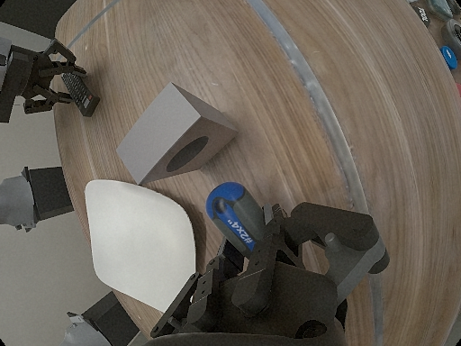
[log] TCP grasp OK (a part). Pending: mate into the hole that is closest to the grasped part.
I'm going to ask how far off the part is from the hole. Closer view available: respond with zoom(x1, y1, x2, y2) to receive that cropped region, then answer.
zoom(90, 100, 280, 290)
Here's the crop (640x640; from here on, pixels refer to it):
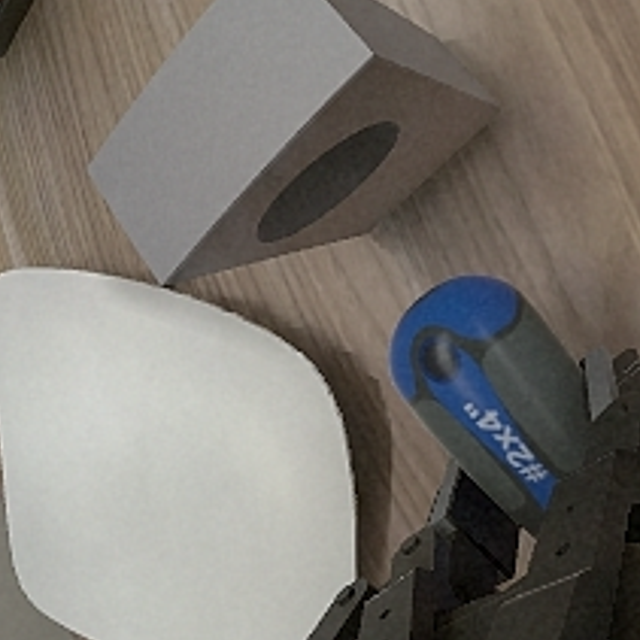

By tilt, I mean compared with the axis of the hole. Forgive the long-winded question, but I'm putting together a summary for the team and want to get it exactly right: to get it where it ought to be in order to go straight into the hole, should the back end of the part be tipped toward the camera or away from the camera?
Away

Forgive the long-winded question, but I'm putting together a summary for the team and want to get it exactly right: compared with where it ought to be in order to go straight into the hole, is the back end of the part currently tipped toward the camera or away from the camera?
Toward

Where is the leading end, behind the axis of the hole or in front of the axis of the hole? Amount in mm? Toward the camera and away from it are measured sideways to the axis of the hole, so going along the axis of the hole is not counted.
Can't tell exactly from this view: probably between 0.0 mm and 11.0 mm behind. I'd look again from closer, or from another side.
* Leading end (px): [422, 295]
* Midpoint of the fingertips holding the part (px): [550, 436]
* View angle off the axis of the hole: 74 degrees
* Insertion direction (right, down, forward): [-0.64, -0.76, 0.07]
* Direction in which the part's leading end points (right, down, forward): [-0.62, -0.77, 0.11]
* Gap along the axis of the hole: 34.6 mm
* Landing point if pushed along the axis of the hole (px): [332, 185]
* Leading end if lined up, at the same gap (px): [420, 296]
